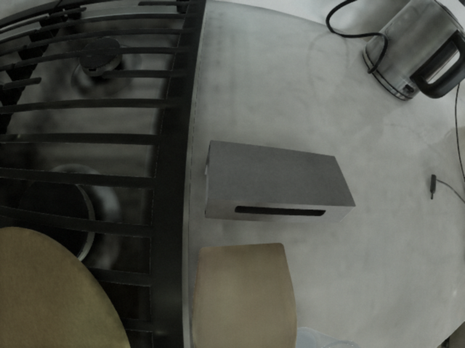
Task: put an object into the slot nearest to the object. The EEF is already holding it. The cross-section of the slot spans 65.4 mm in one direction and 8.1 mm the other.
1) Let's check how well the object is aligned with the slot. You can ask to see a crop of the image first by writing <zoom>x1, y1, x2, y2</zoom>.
<zoom>170, 108, 410, 348</zoom>
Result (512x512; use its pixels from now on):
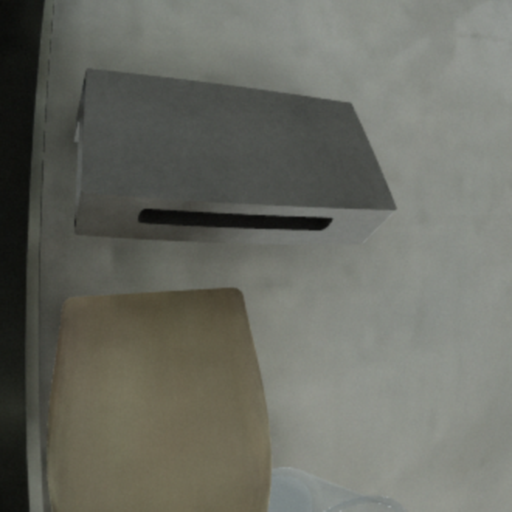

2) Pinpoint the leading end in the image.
(152, 293)

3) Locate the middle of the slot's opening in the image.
(241, 221)

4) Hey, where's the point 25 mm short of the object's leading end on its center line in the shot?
(154, 358)

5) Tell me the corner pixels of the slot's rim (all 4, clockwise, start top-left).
(141, 208), (335, 217), (324, 230), (136, 222)

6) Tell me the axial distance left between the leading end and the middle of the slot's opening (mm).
12

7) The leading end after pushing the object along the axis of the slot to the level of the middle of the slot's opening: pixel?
(150, 260)

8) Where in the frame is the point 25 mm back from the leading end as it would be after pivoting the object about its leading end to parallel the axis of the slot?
(156, 364)

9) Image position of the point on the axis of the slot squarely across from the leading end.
(248, 256)

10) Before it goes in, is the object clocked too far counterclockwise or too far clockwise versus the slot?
counterclockwise

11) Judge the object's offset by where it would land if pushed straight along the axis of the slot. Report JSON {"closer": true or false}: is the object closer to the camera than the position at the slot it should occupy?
{"closer": false}

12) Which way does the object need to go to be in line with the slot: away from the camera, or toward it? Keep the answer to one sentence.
It needs to go toward the camera.

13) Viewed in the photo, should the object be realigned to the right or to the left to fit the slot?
Right

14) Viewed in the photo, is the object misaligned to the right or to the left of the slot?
Left

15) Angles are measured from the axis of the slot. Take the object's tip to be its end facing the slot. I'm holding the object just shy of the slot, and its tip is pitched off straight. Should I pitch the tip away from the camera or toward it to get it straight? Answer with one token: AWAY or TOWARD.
TOWARD

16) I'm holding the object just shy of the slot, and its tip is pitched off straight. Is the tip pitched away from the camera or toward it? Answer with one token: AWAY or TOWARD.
AWAY
